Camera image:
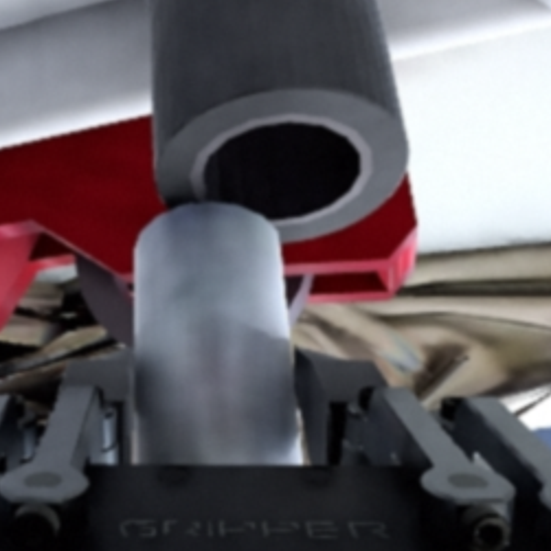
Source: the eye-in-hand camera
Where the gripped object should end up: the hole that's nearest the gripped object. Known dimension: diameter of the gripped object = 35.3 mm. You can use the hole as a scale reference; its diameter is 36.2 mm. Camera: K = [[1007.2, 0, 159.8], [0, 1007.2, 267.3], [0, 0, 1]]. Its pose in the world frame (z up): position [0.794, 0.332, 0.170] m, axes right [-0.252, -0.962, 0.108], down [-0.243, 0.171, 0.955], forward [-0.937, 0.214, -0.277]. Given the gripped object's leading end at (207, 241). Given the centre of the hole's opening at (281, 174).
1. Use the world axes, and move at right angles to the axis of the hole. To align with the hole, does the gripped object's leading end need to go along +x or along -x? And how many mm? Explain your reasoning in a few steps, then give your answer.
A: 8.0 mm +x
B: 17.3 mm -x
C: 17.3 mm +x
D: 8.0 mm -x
Move right ≈ 19.0 mm, along [-0.15, -0.99, 0.04]
Move farther from the camera ≈ -21.2 mm, along [-0.95, 0.15, 0.29]
x: 19.0 × -0.15 + -21.2 × -0.95 = 17.3 mm
Answer: C
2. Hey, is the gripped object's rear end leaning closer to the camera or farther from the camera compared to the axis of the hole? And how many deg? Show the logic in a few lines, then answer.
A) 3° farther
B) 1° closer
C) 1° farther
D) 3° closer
Leading end at (207, 241)
50 mm back along its center line: (216, 423)
If it were straight, that would be at (219, 428)
The difference has a component of 5.0 px closer to the camera
At about 1.84 px/mm, that's 5.0 / 1.84 = 2.7 mm
Its rear end leans asin(2.7 / 50) = 3° that way, so its leading end points farther from the camera
Answer: D
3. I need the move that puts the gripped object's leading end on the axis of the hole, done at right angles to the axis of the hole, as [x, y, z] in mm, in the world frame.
[17.2, -22.0, -5.2]
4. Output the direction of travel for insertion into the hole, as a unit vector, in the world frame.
[-0.29, 0.00, -0.96]
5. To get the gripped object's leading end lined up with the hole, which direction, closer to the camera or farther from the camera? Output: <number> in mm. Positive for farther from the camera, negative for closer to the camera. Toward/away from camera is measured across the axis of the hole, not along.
-21.2
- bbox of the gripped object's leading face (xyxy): [137, 197, 276, 281]
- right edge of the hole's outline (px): (362, 166)
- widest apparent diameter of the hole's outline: 160 px
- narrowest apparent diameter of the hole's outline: 96 px
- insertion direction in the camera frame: [-0.03, -0.84, 0.54]
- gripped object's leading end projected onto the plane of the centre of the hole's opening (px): (206, 233)
